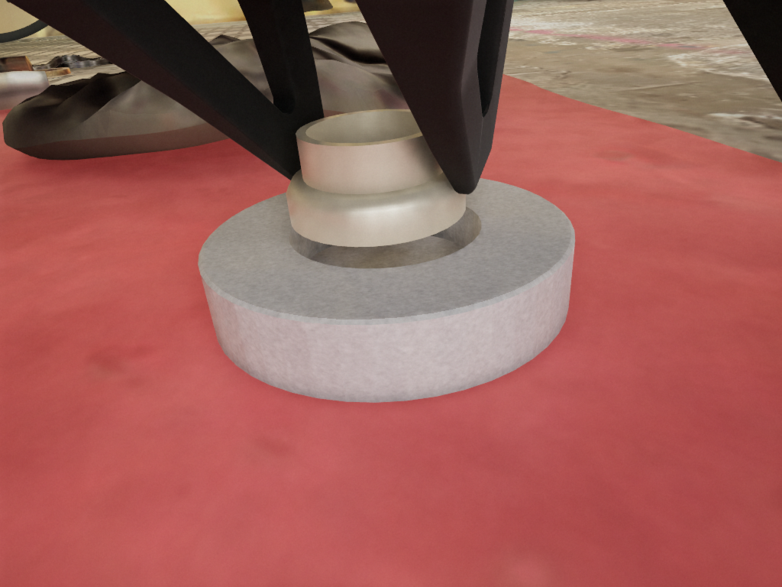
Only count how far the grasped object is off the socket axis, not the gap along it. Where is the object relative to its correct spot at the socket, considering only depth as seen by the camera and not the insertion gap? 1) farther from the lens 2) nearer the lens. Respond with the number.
2
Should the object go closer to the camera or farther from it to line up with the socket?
Farther
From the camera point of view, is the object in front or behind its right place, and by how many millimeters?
In front, 1.8 mm
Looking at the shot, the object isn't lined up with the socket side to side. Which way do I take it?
Right
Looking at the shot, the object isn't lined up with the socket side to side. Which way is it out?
Left
